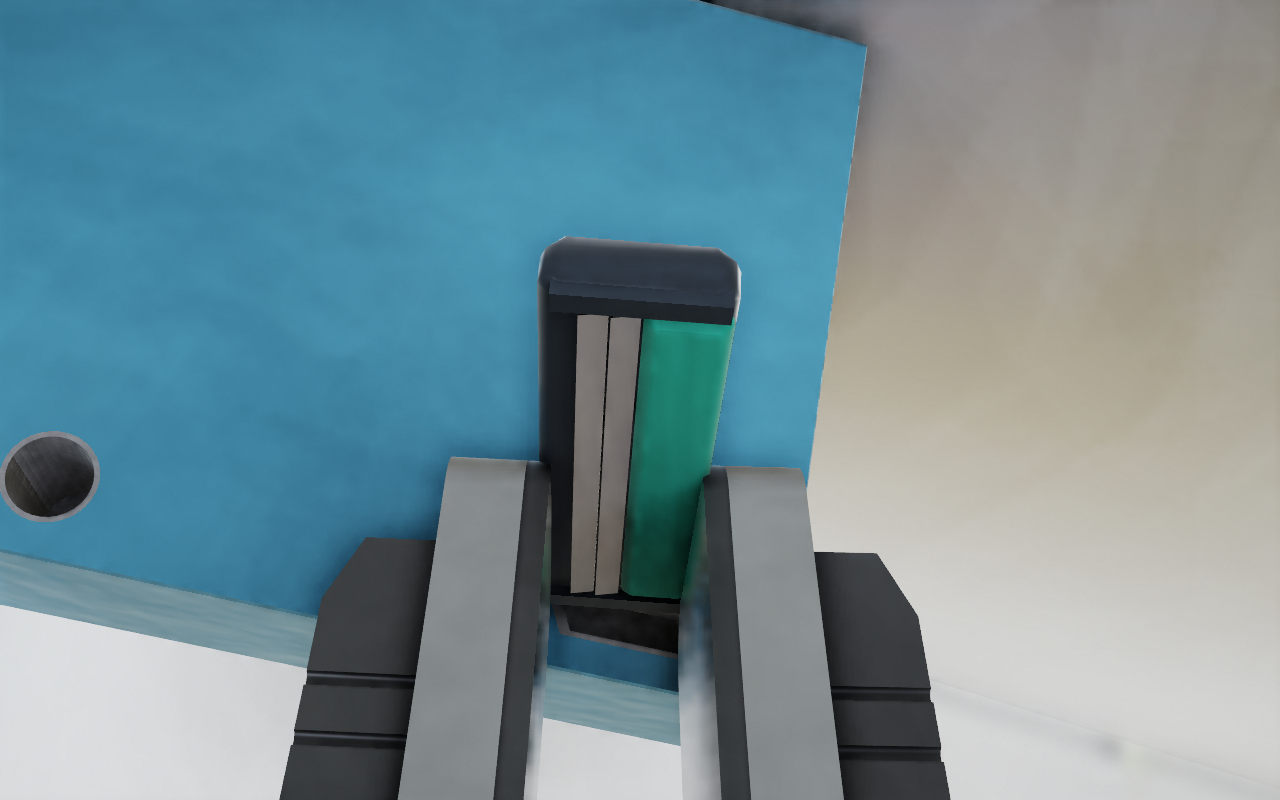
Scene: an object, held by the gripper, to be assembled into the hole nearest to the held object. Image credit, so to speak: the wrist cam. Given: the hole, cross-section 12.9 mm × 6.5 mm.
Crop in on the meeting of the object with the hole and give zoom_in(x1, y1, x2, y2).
zoom_in(390, 280, 860, 750)
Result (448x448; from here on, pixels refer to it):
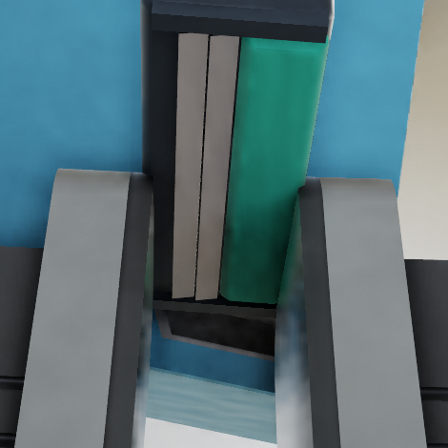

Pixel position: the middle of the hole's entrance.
[243, 310]

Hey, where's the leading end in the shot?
[214, 288]

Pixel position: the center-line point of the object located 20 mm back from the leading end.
[225, 156]

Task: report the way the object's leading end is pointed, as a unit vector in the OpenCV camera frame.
[-0.05, 0.55, 0.83]

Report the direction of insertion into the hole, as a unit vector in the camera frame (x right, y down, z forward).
[-0.18, 0.35, 0.92]

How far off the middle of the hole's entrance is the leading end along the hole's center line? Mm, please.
5 mm

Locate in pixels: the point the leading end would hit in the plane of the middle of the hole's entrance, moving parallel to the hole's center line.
[204, 302]

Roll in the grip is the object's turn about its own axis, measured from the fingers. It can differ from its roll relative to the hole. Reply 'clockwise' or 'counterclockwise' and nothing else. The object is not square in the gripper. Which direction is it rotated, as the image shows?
clockwise

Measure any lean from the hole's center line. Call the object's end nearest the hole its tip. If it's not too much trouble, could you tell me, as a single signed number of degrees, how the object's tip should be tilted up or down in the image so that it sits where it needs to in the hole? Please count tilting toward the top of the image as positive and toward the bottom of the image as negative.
+13°

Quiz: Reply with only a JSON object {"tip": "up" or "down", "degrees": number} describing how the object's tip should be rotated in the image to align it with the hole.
{"tip": "up", "degrees": 13}

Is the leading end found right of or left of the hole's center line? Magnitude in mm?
3 mm left

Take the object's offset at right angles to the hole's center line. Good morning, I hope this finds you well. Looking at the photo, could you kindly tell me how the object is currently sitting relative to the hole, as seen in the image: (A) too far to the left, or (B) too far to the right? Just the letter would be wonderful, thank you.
A

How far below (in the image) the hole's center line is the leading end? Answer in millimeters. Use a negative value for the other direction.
-1

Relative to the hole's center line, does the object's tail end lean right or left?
left

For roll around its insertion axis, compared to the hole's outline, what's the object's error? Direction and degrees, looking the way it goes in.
Counterclockwise 5°
